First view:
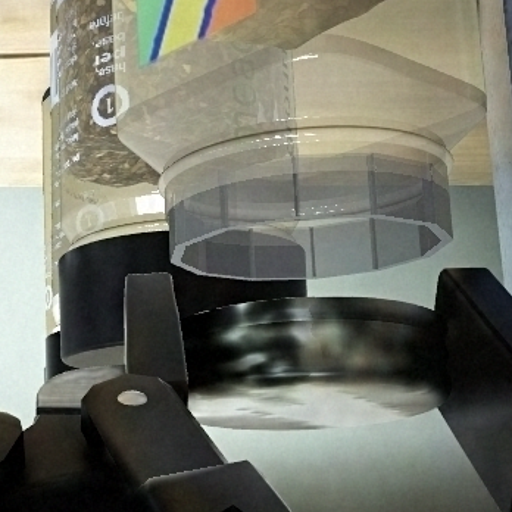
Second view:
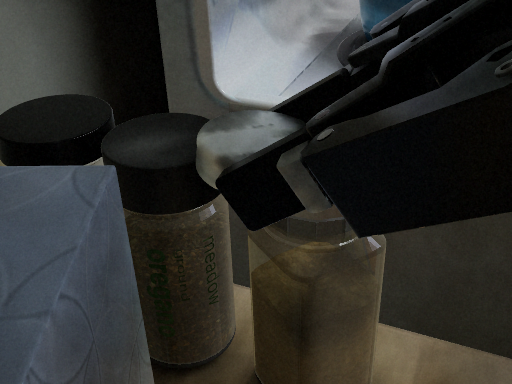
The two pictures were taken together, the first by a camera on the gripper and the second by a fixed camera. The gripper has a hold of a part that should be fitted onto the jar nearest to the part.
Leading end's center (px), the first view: x=299, y=335
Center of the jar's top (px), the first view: x=306, y=251
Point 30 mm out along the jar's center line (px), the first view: x=319, y=469
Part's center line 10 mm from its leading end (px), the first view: x=303, y=398
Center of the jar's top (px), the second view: x=316, y=191
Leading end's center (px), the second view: x=258, y=165
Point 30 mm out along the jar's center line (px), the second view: x=319, y=113
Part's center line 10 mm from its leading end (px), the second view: x=260, y=140
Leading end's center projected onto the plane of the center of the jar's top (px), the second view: x=258, y=185
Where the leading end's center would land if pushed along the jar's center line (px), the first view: x=295, y=282

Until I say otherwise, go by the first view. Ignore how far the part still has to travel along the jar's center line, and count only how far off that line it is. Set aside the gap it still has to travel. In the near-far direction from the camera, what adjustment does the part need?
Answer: Move it nearer the camera.

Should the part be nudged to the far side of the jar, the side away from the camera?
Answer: No

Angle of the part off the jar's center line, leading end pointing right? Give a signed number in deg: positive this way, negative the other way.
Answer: -1

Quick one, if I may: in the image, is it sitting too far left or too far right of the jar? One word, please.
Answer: left

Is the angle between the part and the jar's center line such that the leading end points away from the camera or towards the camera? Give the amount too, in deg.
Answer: 5° away

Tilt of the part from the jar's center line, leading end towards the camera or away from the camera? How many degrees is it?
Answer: 5° away

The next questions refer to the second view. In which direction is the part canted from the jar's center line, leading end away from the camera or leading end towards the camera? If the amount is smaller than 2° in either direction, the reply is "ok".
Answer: ok
